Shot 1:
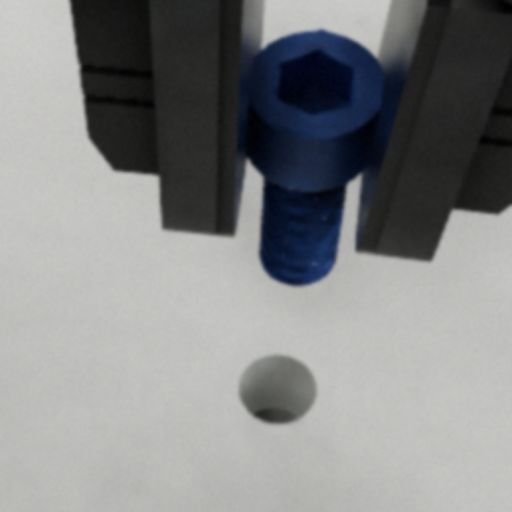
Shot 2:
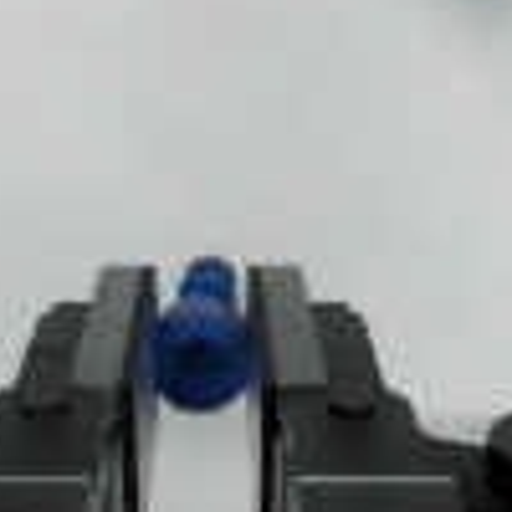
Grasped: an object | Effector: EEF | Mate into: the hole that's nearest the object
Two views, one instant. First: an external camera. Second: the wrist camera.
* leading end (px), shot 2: (208, 292)
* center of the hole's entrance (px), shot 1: (277, 388)
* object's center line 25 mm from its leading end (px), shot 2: (200, 356)
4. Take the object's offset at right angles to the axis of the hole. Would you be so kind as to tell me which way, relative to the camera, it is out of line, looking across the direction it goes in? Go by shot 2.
Toward the camera
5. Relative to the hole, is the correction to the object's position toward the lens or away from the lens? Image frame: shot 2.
Away from the lens
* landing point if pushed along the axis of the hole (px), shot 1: (290, 348)
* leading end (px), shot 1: (297, 257)
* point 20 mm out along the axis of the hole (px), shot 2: (202, 329)
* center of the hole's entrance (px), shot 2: (208, 284)
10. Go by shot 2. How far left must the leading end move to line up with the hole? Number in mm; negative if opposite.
0.1
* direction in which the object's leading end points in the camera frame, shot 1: [0.09, 0.50, 0.86]
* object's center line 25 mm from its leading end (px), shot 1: (312, 105)
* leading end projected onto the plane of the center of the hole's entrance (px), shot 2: (214, 250)
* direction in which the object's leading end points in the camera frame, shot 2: [0.04, -0.28, 0.96]
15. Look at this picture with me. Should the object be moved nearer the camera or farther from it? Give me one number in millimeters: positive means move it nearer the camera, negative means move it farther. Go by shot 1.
+5.6 mm
